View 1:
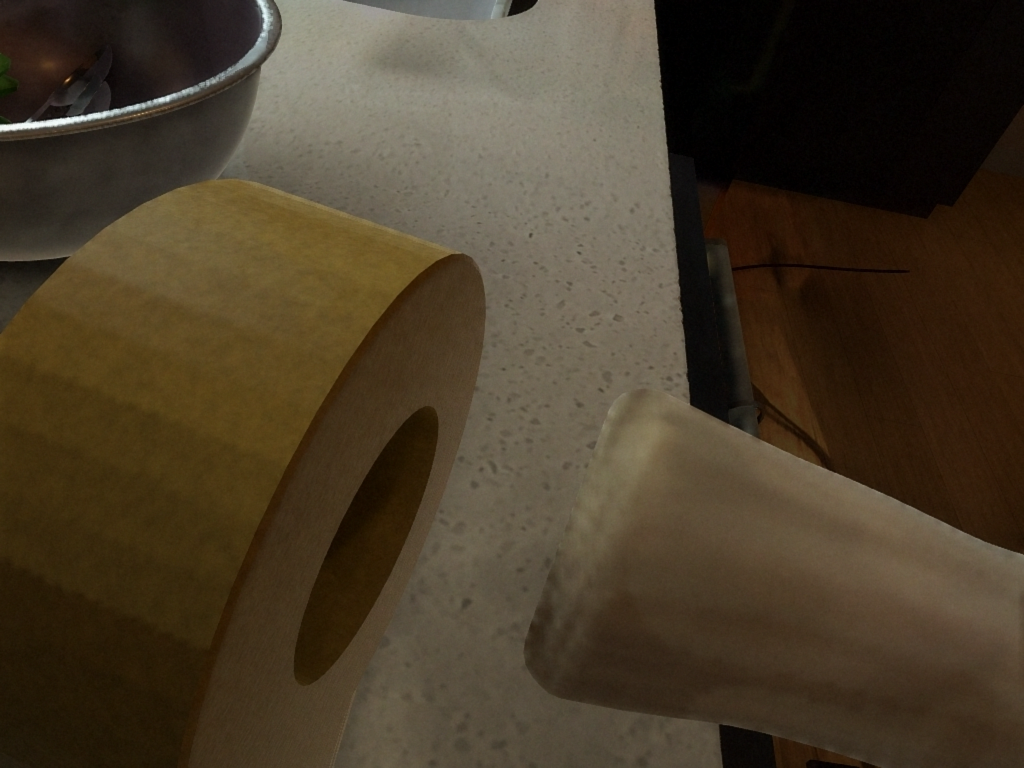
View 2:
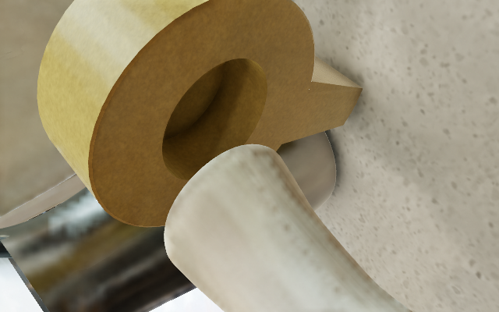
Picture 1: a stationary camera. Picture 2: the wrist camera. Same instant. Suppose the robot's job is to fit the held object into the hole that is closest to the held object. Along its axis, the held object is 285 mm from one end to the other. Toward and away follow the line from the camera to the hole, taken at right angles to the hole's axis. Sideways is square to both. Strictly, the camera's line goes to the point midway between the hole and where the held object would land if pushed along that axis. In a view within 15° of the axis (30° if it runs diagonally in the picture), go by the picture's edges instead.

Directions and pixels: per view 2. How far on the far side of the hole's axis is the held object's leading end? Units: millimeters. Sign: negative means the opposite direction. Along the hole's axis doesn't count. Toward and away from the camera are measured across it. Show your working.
View 2: leading end at (215, 199), hole at (217, 123)
View 1: leading end at (566, 520), hole at (377, 538)
Let g be the gap along the axis, d the offset away from view 2's camera, and s the offset downward in view 2
s ≈ 18.2 mm
In view 2 it looks 15.1 mm out along the axis: 0.82 g + 0.58 d - 0.04 s = 15.1
In view 1 it looks -11.8 mm across the axis (down is positive): 1.0 d + 0.01 s = -11.8
Solving: g = 27.8 mm, d = -12.0 mm
Answer: -12.0
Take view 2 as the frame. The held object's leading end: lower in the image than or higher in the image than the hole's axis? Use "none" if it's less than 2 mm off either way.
lower
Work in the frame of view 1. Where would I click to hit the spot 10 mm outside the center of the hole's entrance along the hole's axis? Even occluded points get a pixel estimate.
(433, 561)
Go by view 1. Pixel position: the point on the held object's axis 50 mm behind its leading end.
(926, 661)
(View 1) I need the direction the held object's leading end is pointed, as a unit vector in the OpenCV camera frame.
[-0.93, -0.34, 0.13]
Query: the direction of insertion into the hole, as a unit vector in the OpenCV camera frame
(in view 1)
[-0.93, -0.34, 0.12]
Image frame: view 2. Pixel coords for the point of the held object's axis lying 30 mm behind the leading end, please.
(281, 268)
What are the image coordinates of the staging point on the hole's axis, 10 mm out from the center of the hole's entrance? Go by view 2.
(235, 139)
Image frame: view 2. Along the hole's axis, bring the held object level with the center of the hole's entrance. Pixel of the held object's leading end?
(165, 146)
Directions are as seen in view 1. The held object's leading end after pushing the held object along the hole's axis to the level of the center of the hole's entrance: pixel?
(385, 450)
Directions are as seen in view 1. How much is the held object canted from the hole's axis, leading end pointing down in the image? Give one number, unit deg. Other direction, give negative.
0
